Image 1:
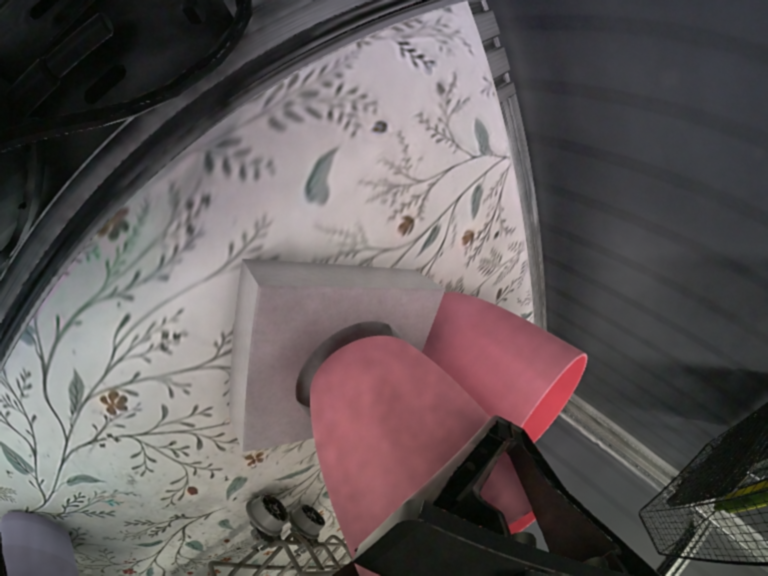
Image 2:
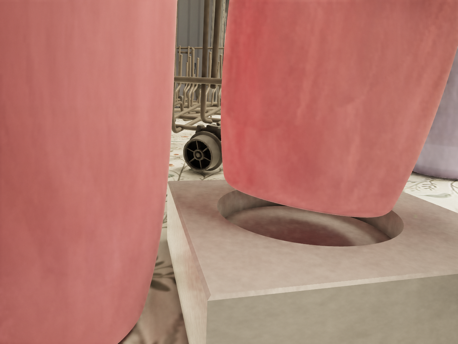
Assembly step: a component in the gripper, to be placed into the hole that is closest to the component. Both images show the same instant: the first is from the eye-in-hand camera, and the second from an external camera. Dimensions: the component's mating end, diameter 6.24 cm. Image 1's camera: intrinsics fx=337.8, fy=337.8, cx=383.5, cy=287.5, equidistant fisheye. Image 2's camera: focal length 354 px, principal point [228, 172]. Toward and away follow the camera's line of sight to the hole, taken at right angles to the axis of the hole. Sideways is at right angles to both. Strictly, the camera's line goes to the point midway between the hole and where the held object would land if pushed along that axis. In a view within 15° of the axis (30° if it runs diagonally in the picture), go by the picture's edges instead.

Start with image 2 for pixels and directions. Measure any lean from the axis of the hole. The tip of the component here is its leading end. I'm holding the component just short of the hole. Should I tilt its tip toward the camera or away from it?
Away from the camera.
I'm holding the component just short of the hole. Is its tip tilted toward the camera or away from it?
Toward the camera.
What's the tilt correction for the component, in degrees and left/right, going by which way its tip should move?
5° right
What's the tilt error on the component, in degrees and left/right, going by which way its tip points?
5° left
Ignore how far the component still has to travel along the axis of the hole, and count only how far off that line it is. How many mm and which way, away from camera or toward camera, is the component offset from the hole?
3.0 mm toward the camera.
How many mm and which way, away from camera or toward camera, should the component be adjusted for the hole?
3.0 mm away from the camera.
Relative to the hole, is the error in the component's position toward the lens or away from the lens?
Toward the lens
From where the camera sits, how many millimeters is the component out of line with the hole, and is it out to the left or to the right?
1.5 mm, to the left
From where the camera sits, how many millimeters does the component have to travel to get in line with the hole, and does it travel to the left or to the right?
1.5 mm, to the right
